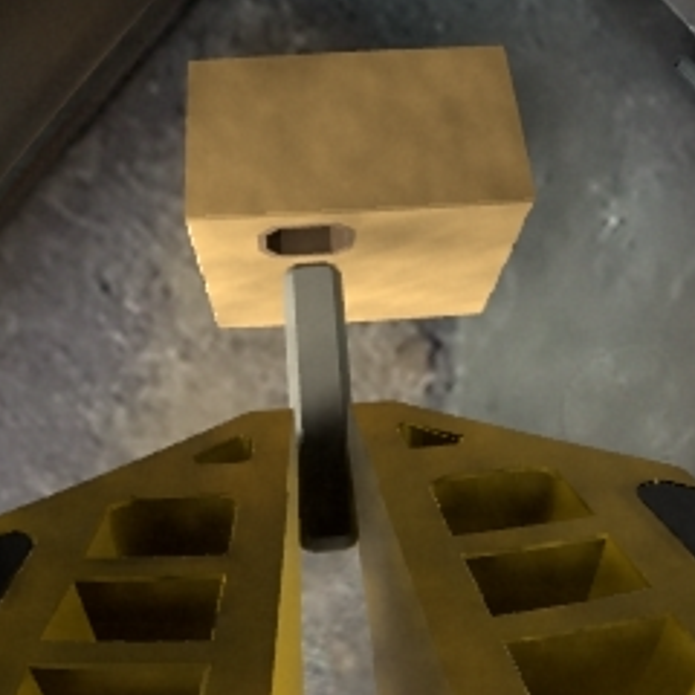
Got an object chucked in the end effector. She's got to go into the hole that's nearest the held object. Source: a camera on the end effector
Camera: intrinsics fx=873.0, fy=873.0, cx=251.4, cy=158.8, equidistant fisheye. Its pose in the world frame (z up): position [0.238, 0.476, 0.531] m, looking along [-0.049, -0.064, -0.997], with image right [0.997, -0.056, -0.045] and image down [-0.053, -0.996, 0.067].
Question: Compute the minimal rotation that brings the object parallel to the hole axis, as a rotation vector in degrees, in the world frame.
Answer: [2, 0, -1]

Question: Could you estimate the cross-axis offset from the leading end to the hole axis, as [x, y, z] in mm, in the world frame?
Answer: [-0.4, -1.1, -1.6]

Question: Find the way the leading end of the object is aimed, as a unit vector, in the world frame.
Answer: [-0.01, 0.81, -0.59]

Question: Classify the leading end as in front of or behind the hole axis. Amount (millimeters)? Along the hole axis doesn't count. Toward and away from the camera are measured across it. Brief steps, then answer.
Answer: Leading end at (311, 266), hole at (306, 241)
Gap along the axis ≈ 4.4 mm
Pushed straight in, it lands at (309, 234)
Its miss has a component of 6.7 px toward the viewer
Scale that way ≈ 3.37 px/mm
Offset = 6.7 / 3.37 = 2.0 mm
=> 2.0 mm in front
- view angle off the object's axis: 65°
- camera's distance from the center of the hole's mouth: 11.2 cm
